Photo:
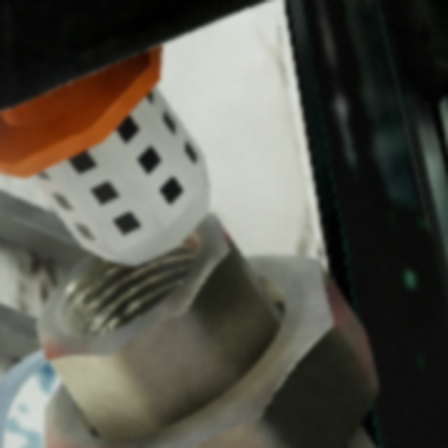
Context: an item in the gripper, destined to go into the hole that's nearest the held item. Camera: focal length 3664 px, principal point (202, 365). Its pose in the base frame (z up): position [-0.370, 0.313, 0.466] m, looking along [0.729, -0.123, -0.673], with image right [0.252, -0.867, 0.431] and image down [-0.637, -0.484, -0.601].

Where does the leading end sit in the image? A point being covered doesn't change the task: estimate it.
(160, 223)
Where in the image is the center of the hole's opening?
(127, 279)
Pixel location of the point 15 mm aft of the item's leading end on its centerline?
(94, 134)
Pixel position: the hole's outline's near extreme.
(146, 309)
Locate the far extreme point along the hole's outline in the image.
(108, 251)
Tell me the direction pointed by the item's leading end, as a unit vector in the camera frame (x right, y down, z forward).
[0.51, 0.69, 0.51]
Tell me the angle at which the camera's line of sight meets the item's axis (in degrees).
61
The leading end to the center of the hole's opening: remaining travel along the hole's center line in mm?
4 mm
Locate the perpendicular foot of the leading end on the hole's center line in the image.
(111, 257)
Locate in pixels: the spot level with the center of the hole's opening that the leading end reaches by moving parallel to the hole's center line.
(175, 246)
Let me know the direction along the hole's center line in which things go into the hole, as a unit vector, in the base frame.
[0.00, -0.84, -0.54]
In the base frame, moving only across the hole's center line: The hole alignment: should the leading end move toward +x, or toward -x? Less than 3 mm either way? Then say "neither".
-x
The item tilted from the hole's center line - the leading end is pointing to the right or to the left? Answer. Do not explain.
Right
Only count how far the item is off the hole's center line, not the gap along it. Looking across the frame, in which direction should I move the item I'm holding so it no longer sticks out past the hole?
To the left.
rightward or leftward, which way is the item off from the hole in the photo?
rightward
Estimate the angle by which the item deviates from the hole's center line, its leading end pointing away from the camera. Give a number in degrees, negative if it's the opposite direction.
3
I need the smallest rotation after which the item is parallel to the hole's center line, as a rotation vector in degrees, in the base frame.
[0, 2, -3]
